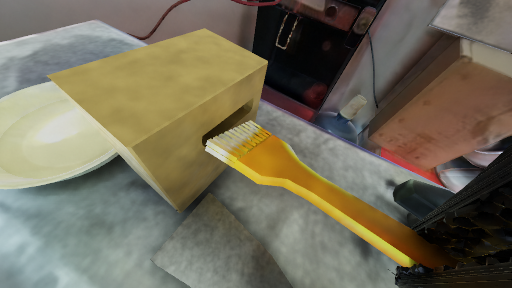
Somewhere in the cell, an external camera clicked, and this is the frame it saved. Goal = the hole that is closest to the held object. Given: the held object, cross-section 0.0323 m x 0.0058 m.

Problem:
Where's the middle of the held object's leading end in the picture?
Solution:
[230, 133]
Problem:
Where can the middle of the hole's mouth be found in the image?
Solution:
[230, 121]
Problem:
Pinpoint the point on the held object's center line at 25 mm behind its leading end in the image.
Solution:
[275, 162]
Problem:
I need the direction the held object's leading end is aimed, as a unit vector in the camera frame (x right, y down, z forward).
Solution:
[-0.81, -0.51, 0.30]
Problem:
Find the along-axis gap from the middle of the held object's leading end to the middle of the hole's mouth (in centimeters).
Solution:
0.38
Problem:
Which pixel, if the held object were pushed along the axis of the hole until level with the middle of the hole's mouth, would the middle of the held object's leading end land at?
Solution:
[224, 129]
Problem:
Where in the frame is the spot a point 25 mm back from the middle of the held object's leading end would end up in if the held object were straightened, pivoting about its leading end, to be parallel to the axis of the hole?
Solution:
[275, 164]
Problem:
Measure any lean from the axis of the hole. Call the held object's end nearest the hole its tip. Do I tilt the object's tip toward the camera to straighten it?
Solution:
Yes.
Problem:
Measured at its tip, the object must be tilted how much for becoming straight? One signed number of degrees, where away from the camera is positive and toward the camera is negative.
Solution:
-3°
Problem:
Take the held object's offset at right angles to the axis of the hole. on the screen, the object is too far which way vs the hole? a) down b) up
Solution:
a
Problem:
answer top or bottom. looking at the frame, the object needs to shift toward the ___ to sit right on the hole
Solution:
top
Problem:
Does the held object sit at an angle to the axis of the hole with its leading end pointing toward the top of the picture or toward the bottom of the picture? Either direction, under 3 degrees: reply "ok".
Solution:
ok
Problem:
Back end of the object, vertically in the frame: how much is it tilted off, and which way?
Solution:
2°, up
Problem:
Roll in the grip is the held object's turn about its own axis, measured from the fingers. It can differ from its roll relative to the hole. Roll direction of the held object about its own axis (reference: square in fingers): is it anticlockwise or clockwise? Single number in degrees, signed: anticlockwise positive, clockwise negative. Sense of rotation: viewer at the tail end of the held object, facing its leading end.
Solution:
-23
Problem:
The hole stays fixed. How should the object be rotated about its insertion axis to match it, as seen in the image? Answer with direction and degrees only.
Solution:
counterclockwise 20 degrees
